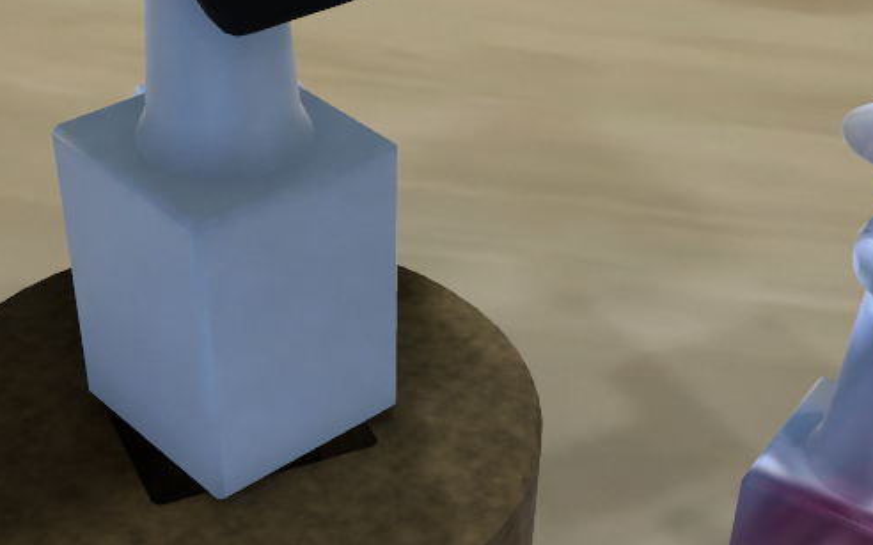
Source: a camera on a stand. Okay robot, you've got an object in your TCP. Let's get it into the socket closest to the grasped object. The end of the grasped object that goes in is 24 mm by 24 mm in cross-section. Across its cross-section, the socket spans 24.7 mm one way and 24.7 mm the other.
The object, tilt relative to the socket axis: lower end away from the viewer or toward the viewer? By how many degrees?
away, 1 deg
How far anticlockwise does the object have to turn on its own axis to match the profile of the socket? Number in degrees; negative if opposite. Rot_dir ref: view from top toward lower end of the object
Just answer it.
-17
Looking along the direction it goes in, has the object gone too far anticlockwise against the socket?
Yes
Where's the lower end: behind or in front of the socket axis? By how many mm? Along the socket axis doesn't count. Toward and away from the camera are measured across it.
behind, 0.3 mm
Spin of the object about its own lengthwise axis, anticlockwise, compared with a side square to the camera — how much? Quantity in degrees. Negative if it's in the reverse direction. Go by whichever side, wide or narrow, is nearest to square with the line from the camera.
35
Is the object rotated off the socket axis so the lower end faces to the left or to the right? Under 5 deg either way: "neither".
neither
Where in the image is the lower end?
(243, 399)
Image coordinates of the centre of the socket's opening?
(230, 405)
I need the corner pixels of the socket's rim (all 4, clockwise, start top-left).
(85, 368), (295, 318), (380, 444), (154, 507)
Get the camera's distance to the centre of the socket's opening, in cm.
18.0 cm
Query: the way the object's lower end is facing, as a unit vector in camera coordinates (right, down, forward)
[-0.06, 0.78, 0.63]
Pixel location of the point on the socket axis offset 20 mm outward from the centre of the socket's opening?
(220, 251)
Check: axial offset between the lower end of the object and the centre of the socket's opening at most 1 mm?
yes
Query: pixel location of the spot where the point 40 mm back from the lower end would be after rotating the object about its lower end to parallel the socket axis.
(225, 65)
